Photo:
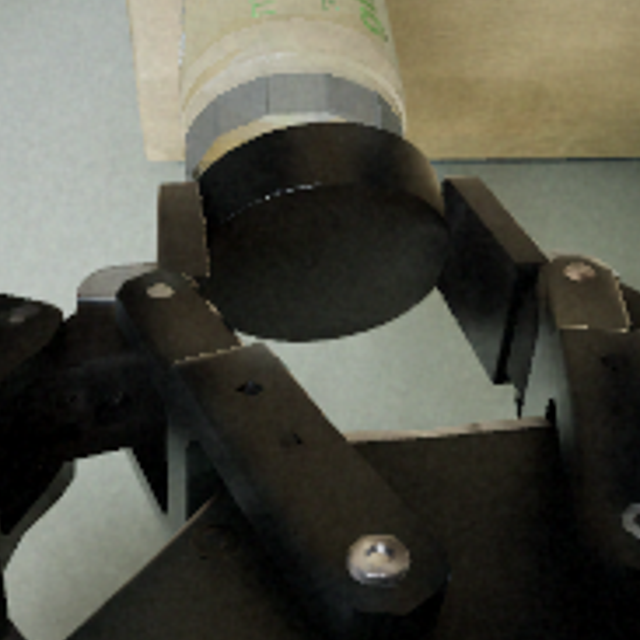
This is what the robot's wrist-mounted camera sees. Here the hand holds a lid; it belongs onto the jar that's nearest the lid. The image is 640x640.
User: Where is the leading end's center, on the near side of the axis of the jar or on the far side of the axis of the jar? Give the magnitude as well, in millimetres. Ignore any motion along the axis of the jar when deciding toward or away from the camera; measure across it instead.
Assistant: 3.2 mm to the far side
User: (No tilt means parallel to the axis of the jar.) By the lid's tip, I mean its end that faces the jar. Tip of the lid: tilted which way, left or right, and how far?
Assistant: 4° to the left
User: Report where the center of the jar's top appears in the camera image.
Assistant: (297, 185)
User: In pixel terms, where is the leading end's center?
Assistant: (312, 212)
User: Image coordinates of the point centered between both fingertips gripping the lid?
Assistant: (316, 224)
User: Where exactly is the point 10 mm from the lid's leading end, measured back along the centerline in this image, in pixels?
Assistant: (319, 254)
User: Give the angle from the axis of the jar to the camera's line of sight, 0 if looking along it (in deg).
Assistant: 50
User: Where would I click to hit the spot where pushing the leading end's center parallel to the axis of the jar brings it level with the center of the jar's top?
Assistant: (311, 195)
